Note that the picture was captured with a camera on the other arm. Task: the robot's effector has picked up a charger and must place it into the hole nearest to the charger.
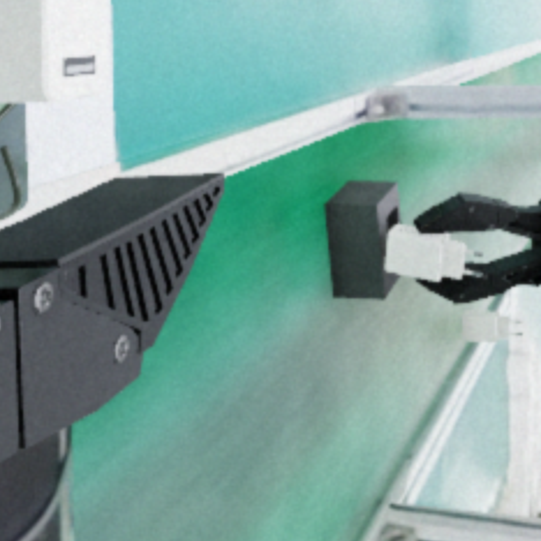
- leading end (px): (390, 247)
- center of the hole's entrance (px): (393, 232)
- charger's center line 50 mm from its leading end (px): (441, 257)
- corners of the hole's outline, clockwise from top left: (397, 204), (400, 247), (390, 262), (386, 217)
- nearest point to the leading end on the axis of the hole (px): (401, 233)
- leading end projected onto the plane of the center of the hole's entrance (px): (382, 246)
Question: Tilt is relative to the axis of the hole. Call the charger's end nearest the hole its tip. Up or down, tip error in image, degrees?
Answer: Up 8.3°
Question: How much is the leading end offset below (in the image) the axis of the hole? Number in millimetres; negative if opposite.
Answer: 13.0
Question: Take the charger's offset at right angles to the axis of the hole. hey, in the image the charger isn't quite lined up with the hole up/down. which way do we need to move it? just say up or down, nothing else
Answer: up
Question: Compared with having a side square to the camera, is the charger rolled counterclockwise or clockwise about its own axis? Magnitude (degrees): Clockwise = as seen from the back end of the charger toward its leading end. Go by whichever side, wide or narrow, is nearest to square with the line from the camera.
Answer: counterclockwise, 24.6°
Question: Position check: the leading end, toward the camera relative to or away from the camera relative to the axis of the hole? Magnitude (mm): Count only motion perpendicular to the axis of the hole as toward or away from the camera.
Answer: Hard to tell from this view: probably between 46.0 mm toward and 18.0 mm toward. I'd look again from closer, or from another side.
